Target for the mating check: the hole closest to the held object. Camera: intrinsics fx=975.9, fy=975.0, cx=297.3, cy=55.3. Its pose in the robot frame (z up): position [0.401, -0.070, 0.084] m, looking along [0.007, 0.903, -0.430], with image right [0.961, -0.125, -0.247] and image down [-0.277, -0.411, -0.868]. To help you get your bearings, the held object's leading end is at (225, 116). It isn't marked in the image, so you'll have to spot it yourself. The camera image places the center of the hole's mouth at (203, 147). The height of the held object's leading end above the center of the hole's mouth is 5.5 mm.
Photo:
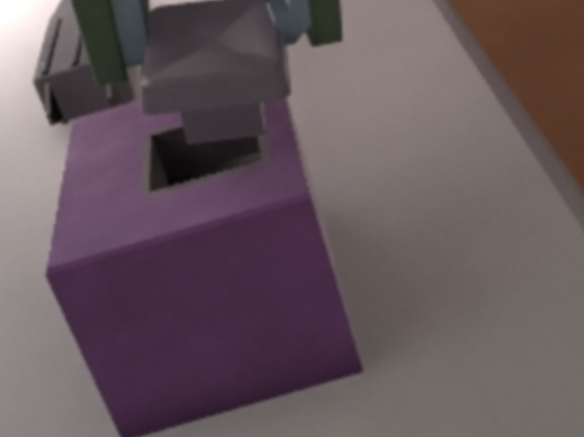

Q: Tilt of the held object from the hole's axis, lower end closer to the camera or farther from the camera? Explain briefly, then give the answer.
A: If it were straight, the held object would be seen about 62° from end-on
It's seen about 54° from end-on
Its top leans 62 - 54 = 8° closer to the camera, so its lower end points farther from the camera
Answer: farther
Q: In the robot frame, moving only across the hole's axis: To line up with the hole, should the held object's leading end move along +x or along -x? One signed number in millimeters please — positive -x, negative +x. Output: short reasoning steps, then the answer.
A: Move right ≈ -3.7 mm, along [0.99, 0.11, 0.00]
Move farther from the camera ≈ 4.8 mm, along [-0.11, 0.99, 0.00]
x: -3.7 × 0.99 + 4.8 × -0.11 = -4.2 mm
Answer: 4.2
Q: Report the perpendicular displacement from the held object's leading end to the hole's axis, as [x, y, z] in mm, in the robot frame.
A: [-4.2, 4.3, 0.0]
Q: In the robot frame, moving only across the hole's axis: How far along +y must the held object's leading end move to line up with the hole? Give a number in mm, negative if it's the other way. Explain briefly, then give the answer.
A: Move right ≈ -3.7 mm, along [0.99, 0.11, 0.00]
Move farther from the camera ≈ 4.8 mm, along [-0.11, 0.99, 0.00]
y: -3.7 × 0.11 + 4.8 × 0.99 = 4.3 mm
Answer: 4.3
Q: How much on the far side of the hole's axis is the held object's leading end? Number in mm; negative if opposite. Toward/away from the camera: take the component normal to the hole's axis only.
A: -4.8
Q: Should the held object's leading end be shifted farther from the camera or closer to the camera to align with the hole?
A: farther
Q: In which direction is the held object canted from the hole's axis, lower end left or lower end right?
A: left
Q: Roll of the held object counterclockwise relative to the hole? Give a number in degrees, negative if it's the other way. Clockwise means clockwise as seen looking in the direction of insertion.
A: -5
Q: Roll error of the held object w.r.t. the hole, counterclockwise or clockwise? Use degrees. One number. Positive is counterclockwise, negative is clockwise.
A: -5
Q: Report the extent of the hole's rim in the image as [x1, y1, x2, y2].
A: [149, 106, 261, 192]
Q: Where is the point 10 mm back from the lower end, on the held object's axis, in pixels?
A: (213, 44)
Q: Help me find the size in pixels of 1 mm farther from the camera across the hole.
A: 4.0
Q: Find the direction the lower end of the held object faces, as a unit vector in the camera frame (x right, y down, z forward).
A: [0.10, 0.83, 0.55]
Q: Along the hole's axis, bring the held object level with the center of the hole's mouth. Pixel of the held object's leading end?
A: (238, 155)
